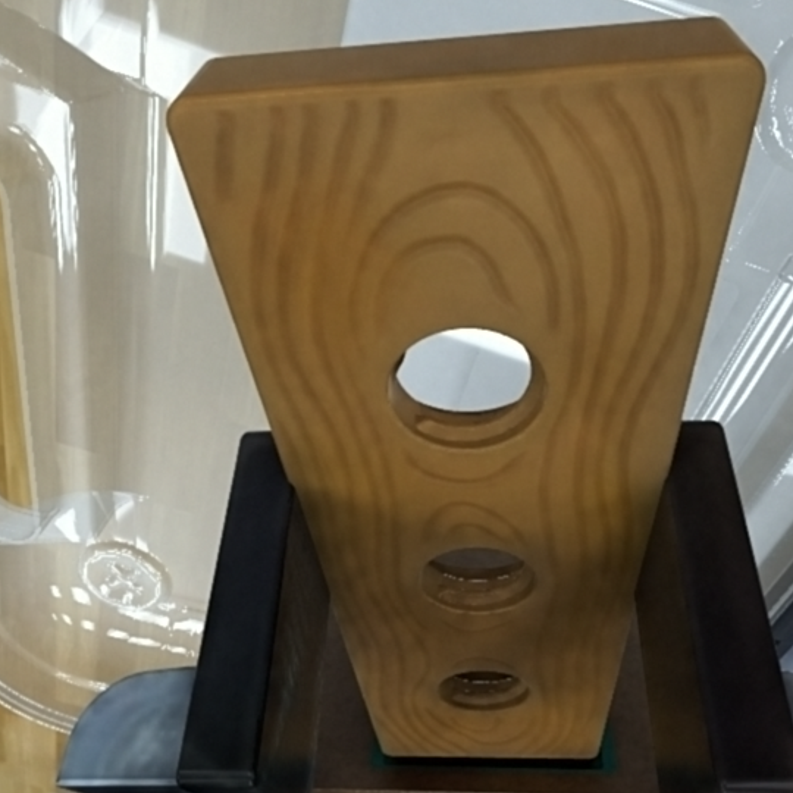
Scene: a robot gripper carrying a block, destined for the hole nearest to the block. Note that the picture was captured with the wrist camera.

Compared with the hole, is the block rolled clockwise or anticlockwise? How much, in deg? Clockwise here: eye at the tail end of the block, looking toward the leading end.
0.6° anticlockwise

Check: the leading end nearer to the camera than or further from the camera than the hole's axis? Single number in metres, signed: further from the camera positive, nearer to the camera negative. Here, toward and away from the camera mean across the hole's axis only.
0.000

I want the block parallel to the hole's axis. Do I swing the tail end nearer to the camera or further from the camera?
further

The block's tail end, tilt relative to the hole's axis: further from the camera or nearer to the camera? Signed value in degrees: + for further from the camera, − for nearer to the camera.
-10.9
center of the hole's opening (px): (491, 741)
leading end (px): (488, 733)
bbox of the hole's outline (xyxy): [382, 714, 604, 770]
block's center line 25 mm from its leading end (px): (484, 671)
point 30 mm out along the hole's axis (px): (486, 636)
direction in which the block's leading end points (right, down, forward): [0.09, 0.69, 0.72]
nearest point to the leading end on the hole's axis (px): (491, 734)
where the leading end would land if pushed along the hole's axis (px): (488, 739)
